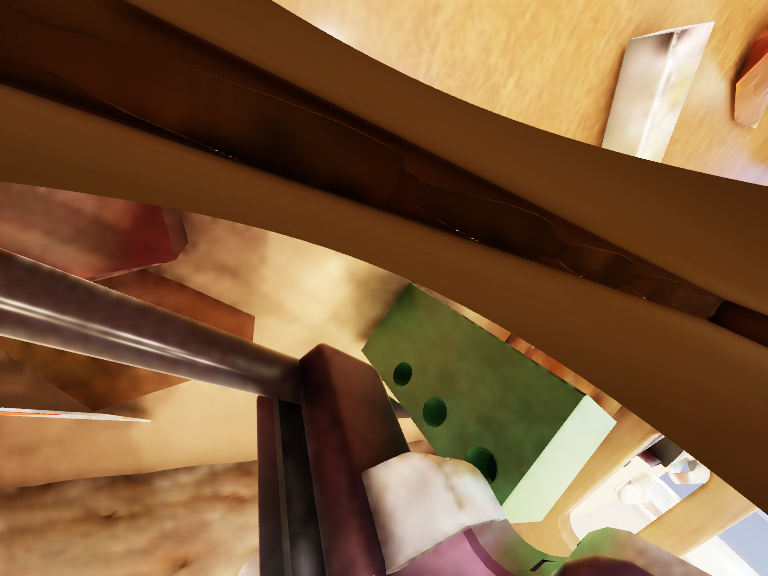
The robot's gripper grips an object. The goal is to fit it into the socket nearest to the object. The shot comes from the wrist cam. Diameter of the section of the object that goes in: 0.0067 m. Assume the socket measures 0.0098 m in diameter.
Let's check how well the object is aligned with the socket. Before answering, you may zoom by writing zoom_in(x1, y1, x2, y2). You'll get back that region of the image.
zoom_in(360, 370, 460, 470)
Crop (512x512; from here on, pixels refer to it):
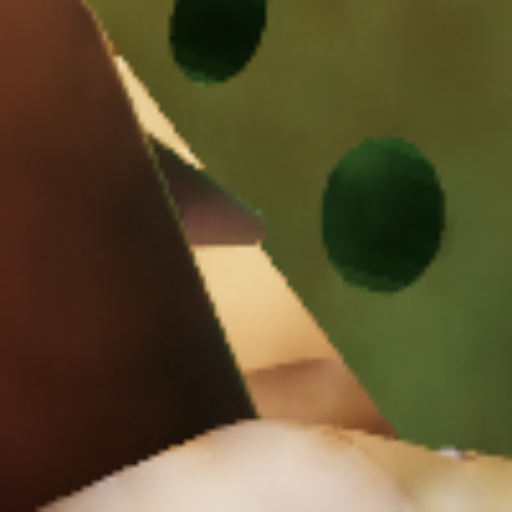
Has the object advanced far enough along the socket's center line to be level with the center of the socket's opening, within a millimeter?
No
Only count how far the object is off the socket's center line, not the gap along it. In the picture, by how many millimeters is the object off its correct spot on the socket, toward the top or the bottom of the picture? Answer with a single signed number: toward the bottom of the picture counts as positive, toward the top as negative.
+3.3 mm
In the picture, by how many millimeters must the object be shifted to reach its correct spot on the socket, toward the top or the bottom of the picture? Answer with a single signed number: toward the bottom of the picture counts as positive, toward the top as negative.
-3.3 mm
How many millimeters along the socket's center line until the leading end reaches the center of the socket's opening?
9.0 mm
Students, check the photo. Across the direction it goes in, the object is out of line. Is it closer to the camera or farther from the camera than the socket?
Farther
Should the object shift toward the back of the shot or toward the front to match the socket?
Toward the front
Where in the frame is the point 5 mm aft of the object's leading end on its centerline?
(212,215)
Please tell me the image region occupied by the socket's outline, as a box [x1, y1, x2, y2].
[320, 136, 444, 294]
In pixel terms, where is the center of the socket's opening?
(380,213)
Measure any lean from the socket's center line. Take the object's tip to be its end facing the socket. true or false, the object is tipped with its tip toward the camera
false
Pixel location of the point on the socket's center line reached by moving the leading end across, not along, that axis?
(300,185)
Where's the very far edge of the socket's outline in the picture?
(322,195)
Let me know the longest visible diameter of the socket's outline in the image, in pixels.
160 px
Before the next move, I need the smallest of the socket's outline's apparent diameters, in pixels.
124 px
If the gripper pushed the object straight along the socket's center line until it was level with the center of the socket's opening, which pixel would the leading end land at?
(336,254)
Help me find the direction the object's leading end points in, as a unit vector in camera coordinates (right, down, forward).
[0.58, 0.46, 0.68]
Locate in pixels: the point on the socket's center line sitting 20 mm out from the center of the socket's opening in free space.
(187,145)
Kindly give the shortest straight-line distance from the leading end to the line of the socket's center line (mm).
4.3 mm
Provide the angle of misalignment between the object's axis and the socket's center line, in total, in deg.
7.4°
